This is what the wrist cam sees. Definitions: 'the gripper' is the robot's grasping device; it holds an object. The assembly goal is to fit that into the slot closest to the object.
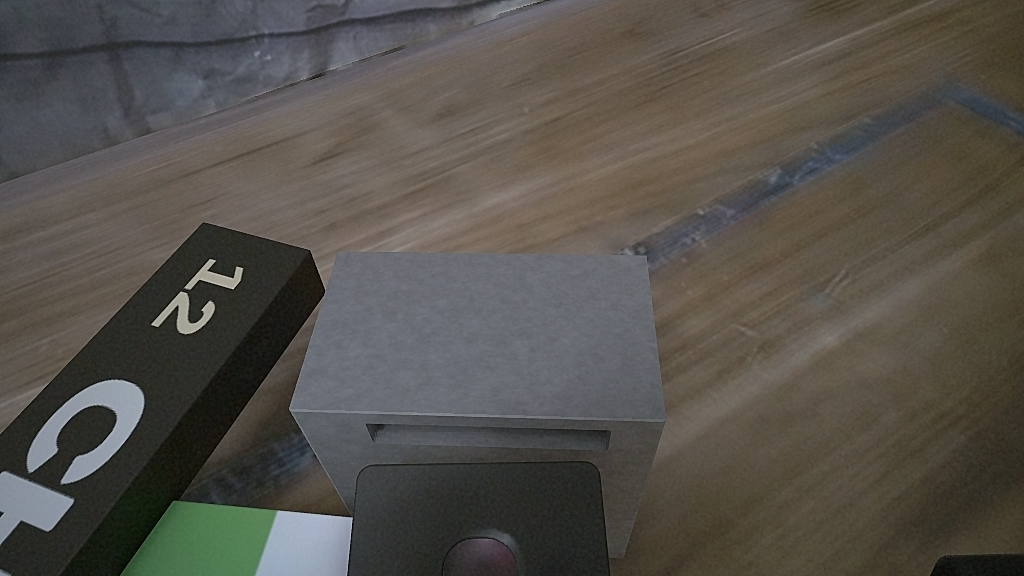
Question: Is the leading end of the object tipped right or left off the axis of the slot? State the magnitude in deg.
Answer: 5° left
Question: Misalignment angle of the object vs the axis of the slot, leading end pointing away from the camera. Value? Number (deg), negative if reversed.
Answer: -9
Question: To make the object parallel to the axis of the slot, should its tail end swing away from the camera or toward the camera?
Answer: Toward
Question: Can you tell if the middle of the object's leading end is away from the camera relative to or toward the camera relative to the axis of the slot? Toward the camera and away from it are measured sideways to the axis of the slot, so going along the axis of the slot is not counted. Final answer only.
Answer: Away
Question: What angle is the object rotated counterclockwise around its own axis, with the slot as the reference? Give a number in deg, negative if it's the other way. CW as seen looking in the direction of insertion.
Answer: -4
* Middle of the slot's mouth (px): [488, 437]
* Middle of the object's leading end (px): [479, 467]
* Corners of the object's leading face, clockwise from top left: [360, 463], [596, 460], [590, 469], [366, 473]
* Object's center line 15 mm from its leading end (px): [479, 527]
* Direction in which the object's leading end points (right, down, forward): [-0.03, -0.85, 0.52]
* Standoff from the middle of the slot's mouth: 6.9 mm
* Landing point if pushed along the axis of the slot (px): [481, 442]
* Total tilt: 10°
